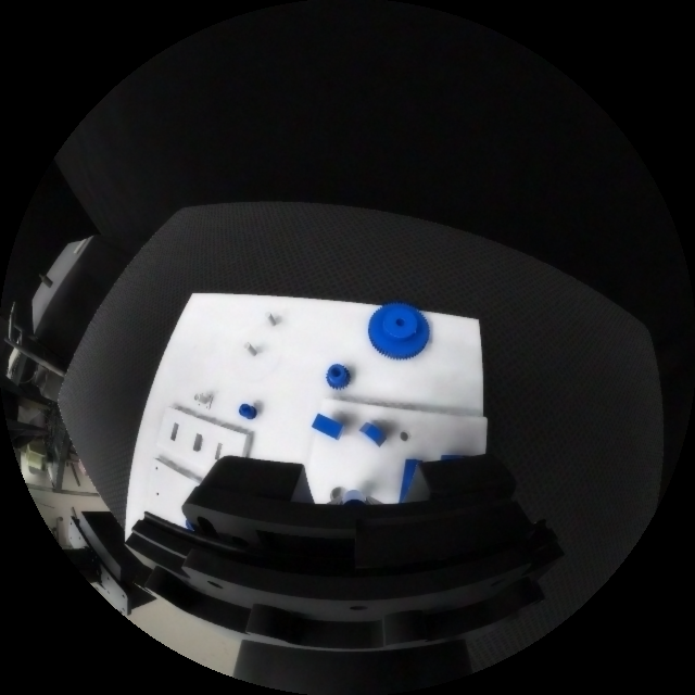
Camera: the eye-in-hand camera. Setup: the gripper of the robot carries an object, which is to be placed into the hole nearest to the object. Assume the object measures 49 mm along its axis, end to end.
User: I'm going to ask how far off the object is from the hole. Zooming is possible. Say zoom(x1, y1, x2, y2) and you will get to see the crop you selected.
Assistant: zoom(270, 440, 380, 550)
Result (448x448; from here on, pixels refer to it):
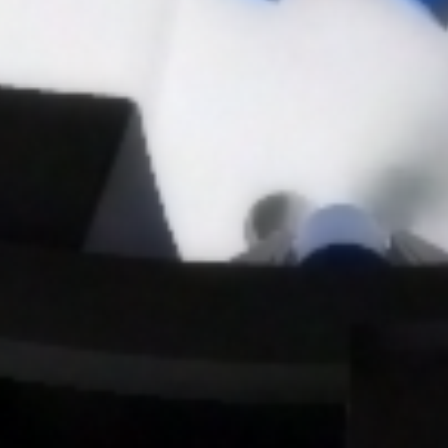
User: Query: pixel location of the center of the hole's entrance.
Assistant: x=286, y=231
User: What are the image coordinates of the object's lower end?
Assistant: x=340, y=243
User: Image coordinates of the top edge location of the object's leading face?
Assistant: x=340, y=203
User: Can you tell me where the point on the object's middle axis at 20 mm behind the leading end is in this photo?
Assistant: x=341, y=261
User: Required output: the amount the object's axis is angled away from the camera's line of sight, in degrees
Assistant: 9°
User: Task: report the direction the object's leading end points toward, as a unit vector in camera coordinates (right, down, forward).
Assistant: [0.01, 0.45, 0.89]
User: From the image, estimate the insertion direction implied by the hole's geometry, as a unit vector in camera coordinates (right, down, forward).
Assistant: [0.07, 0.43, 0.90]
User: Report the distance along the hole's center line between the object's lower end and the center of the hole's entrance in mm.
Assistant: Unclear when looking along the axis: probably 4 to 26 mm. A look from the side would help.
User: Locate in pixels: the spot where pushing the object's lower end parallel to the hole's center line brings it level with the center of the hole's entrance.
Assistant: x=343, y=233
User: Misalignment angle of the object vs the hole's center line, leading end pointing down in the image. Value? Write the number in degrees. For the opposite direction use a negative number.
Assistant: 1
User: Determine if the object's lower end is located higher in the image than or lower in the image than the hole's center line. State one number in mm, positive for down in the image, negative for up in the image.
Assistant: 0
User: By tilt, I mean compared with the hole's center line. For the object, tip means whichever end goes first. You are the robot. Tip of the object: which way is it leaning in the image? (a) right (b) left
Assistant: b
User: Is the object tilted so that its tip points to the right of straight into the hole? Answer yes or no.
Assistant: no
